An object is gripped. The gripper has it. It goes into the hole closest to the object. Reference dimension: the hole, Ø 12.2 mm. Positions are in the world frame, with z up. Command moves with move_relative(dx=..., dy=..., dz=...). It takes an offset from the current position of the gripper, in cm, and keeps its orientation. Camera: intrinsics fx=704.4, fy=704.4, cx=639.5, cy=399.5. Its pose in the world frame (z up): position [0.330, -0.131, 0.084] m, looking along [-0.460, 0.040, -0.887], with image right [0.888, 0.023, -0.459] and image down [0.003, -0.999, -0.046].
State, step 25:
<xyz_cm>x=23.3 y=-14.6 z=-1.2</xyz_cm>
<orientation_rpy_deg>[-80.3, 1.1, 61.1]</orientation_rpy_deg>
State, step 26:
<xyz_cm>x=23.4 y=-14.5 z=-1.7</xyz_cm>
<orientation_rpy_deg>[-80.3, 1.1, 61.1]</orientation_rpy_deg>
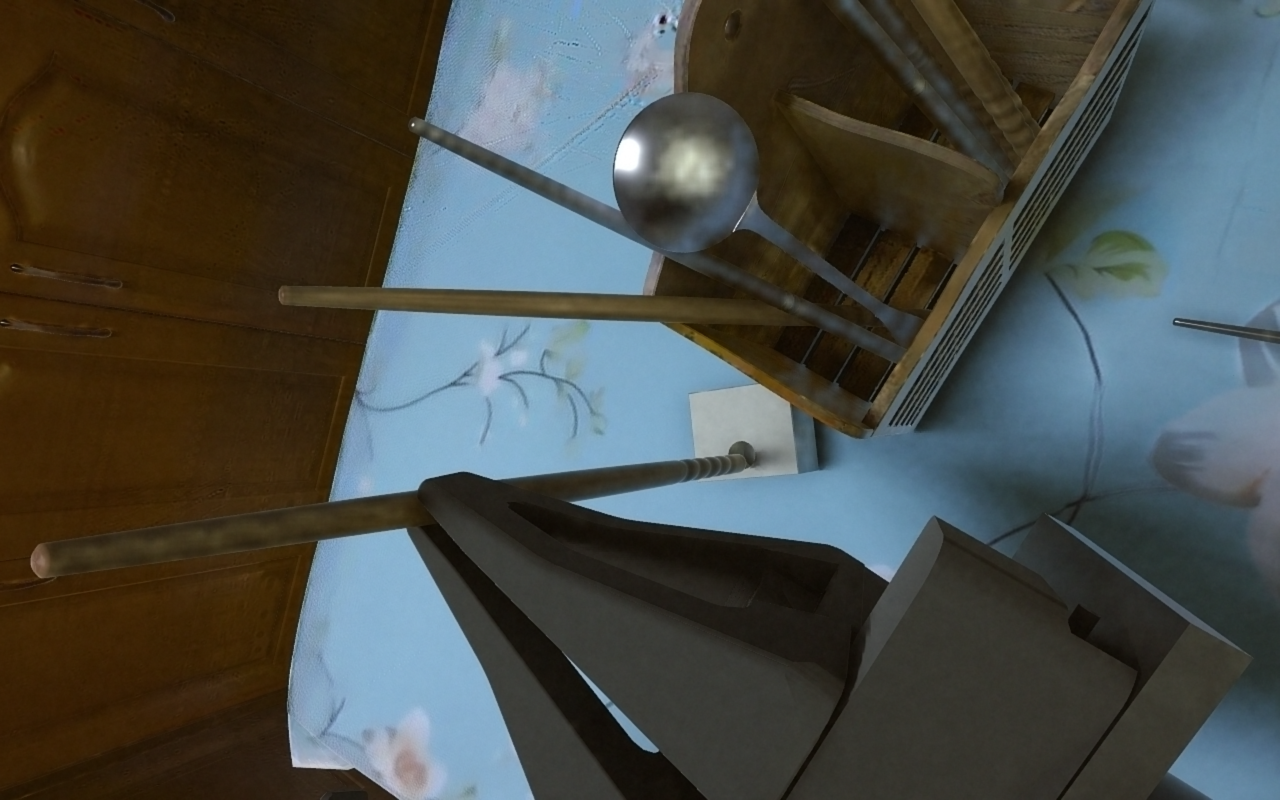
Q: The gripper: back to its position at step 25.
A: move_relative(dx=-0.1, dy=-0.1, dz=0.5)

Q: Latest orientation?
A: [-80.3, 1.1, 61.1]

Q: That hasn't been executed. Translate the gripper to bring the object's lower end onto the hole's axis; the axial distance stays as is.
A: move_relative(dx=-0.3, dy=0.3, dz=0.0)

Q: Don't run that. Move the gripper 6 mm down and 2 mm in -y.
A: move_relative(dx=0.0, dy=-0.2, dz=-0.6)
